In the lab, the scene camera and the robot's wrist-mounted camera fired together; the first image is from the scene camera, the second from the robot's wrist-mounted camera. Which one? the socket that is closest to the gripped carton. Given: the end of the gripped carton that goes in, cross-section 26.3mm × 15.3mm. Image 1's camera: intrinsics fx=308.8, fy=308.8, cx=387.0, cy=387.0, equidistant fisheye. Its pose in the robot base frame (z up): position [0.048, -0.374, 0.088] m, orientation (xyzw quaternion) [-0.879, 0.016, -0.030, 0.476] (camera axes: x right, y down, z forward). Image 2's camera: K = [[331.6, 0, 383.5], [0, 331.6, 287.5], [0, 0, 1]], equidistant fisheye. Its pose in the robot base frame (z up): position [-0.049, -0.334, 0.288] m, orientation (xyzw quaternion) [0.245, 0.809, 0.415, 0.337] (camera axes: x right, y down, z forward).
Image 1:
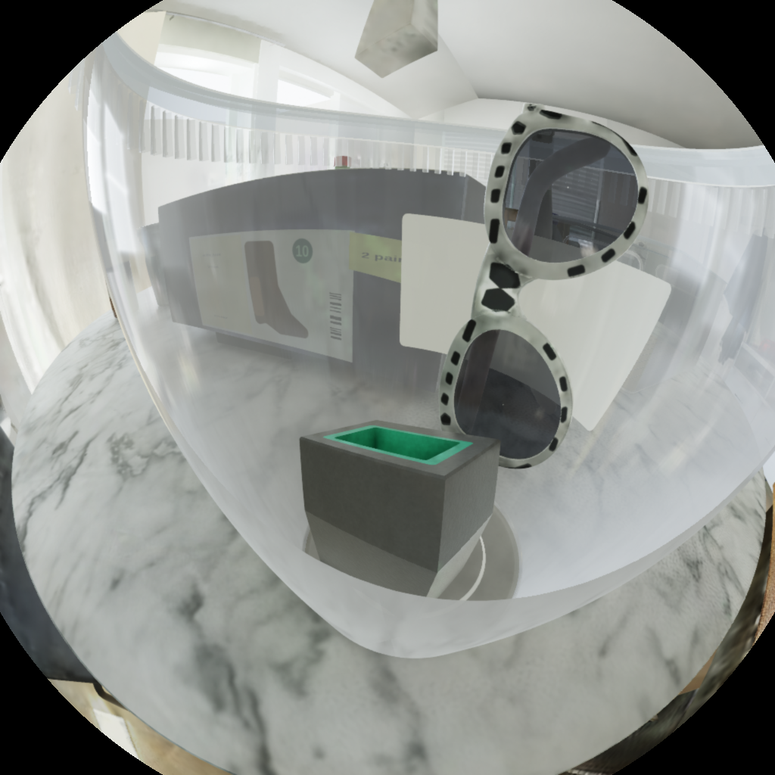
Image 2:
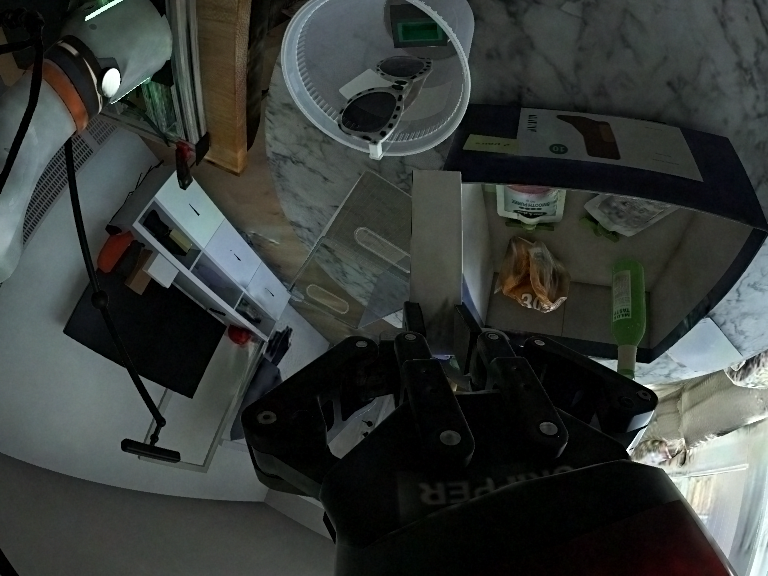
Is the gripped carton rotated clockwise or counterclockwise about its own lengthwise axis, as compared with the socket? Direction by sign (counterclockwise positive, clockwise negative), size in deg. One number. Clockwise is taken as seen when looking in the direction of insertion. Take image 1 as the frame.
-3
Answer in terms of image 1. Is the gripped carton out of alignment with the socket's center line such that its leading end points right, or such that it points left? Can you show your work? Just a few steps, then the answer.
Leading end at (394, 53)
10 mm back along its center line: (396, 41)
If it were straight, that would be at (394, 40)
The difference has a component of 2.2 px right
At about 2.75 px/mm, that's 2.2 / 2.75 = 0.8 mm
Its back end leans asin(0.8 / 10) = 5° that way, so its leading end points left
Answer: left
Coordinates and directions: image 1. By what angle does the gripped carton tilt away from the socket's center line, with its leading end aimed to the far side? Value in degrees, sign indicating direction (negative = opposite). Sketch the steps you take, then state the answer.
Leading end at (394, 53)
10 mm back along its center line: (396, 41)
If it were straight, that would be at (394, 40)
The difference has a component of 0.3 px to the far side
At about 1.89 px/mm, that's 0.3 / 1.89 = 0.2 mm
Its back end leans asin(0.2 / 10) = 1° that way, so its leading end points to the near side
Answer: -1
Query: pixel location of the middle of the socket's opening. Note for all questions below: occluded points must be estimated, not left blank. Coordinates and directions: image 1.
(396, 440)
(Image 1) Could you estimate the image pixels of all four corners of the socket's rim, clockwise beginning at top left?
(333, 437), (375, 427), (461, 442), (426, 460)
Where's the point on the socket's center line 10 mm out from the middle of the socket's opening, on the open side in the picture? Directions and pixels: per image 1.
(396, 400)
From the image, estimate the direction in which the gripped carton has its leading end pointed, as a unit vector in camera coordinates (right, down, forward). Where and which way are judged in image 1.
[-0.09, 0.99, 0.08]
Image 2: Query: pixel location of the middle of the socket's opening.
(420, 31)
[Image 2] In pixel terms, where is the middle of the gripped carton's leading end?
(435, 175)
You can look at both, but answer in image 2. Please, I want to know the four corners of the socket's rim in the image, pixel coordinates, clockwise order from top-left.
(401, 24), (438, 22), (438, 38), (402, 40)
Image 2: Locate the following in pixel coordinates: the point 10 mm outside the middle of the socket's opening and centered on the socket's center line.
(421, 39)
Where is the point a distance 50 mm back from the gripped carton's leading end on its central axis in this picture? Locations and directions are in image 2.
(435, 264)
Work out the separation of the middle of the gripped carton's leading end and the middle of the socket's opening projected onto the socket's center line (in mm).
129.5 mm
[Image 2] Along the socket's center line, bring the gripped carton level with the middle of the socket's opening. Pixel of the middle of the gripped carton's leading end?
(420, 30)
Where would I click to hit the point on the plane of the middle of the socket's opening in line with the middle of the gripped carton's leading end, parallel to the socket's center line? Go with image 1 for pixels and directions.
(394, 441)
